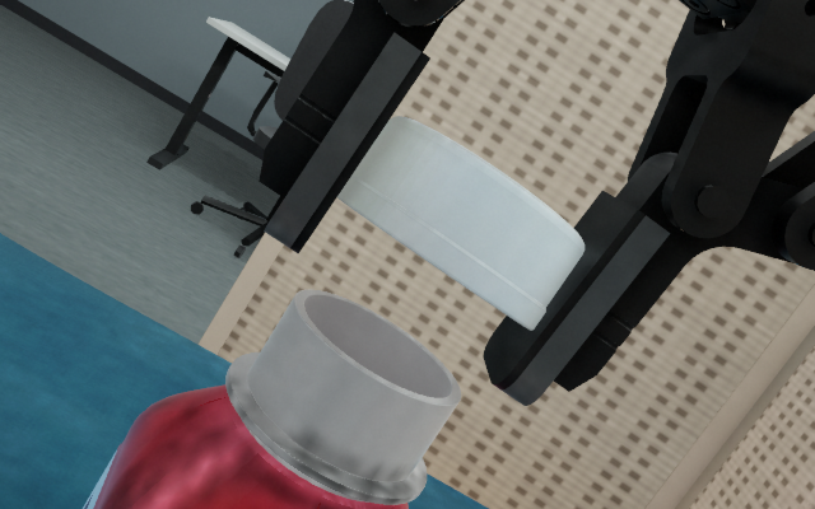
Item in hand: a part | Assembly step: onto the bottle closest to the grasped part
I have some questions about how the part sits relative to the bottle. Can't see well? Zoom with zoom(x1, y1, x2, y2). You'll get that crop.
zoom(170, 89, 590, 509)
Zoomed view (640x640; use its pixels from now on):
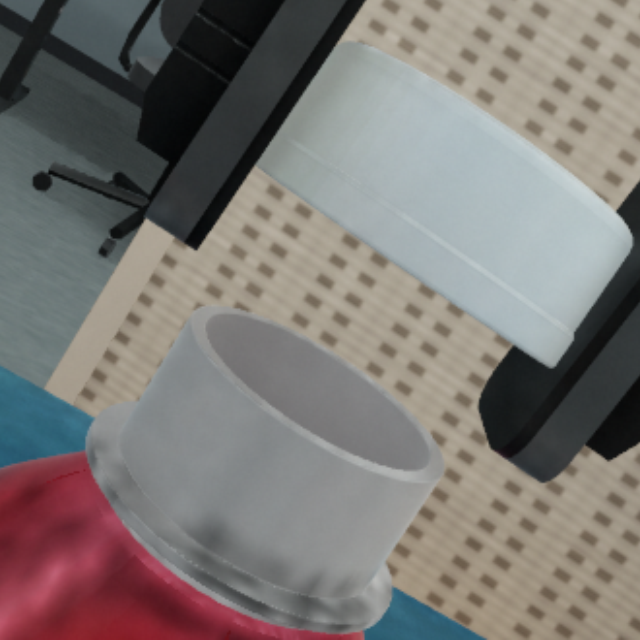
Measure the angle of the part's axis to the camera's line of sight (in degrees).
89
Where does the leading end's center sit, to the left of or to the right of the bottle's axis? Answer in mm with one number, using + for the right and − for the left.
0.1
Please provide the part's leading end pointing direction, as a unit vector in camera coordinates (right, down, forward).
[-0.57, 0.82, 0.02]
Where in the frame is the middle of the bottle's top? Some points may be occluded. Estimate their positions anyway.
(320,387)
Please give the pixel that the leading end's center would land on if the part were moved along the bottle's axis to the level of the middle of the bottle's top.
(321,388)
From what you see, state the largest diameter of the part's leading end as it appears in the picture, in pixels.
366
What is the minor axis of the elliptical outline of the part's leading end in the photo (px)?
7
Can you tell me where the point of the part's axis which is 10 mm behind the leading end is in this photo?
(452,191)
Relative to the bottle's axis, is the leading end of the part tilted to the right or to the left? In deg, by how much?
2° left
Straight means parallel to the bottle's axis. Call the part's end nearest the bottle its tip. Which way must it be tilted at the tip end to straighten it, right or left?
right
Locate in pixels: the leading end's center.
(401,265)
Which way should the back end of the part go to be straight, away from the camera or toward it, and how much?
Toward the camera, 9 degrees.
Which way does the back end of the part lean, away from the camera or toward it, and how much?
Away from the camera, 9 degrees.
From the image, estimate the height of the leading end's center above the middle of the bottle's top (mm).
17.0
